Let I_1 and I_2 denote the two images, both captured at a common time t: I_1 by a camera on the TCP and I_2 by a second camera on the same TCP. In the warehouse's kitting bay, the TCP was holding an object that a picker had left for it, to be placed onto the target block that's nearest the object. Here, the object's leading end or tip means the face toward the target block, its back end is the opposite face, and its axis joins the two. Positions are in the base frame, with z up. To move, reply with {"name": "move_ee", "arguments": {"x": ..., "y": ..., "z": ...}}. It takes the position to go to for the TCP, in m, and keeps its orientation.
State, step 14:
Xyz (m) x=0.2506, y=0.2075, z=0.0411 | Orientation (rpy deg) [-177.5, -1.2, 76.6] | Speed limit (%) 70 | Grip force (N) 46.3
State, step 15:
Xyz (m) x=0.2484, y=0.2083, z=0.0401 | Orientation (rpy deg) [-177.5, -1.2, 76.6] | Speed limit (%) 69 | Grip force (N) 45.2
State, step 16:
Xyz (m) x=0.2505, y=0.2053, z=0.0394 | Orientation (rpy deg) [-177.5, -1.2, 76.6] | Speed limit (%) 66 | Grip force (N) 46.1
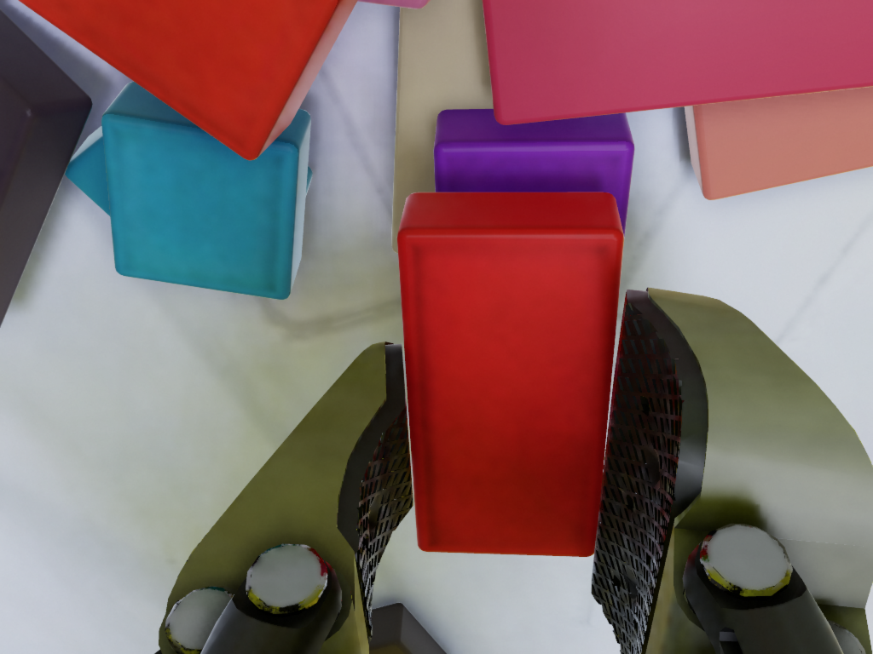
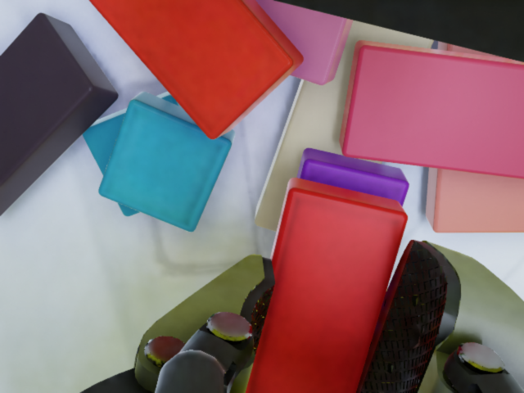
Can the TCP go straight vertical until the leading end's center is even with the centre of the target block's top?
{"name": "move_ee", "arguments": {"x": 0.2505, "y": 0.2053, "z": 0.0280}}
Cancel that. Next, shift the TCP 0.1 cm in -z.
{"name": "move_ee", "arguments": {"x": 0.2505, "y": 0.2053, "z": 0.0384}}
